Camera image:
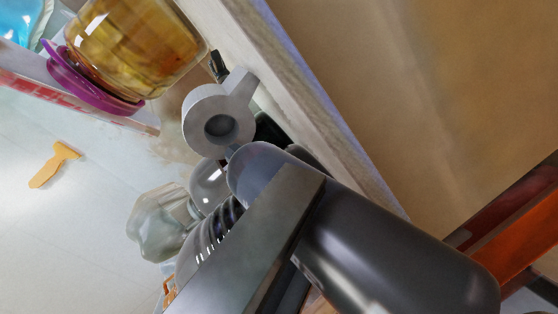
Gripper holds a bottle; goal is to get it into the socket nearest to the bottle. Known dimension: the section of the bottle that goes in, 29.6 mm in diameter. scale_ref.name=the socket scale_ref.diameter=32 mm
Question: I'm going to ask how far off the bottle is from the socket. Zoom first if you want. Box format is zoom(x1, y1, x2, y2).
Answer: zoom(160, 70, 290, 200)
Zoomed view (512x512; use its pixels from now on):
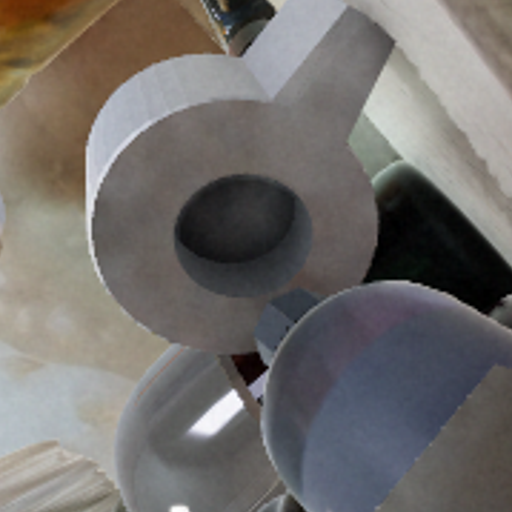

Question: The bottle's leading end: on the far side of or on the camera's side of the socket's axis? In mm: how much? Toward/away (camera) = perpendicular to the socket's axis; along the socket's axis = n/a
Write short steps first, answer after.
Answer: Leading end at (295, 328), socket at (246, 238)
Gap along the axis ≈ 19.3 mm
Pushed straight in, it lands at (277, 289)
Its miss has a component of 57.9 px away from the camera
Scale that way ≈ 3.65 px/mm
Offset = 57.9 / 3.65 = 15.9 mm
So: 15.9 mm to the far side

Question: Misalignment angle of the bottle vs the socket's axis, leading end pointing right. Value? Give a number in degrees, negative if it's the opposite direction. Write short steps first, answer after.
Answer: Leading end at (295, 328)
30 mm back along its center line: (366, 386)
If it were straight, that would be at (329, 406)
The difference has a component of 41.7 px right
At about 5.01 px/mm, that's 41.7 / 5.01 = 8.3 mm
Its tail end leans asin(8.3 / 30) = 16° that way, so its leading end points left
So: -16

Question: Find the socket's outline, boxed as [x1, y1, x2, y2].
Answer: [173, 174, 312, 297]

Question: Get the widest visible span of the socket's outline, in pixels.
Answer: 140

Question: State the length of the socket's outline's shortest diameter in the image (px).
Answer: 123

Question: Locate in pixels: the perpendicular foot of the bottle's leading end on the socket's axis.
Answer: (262, 276)

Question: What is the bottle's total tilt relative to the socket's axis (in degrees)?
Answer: 16
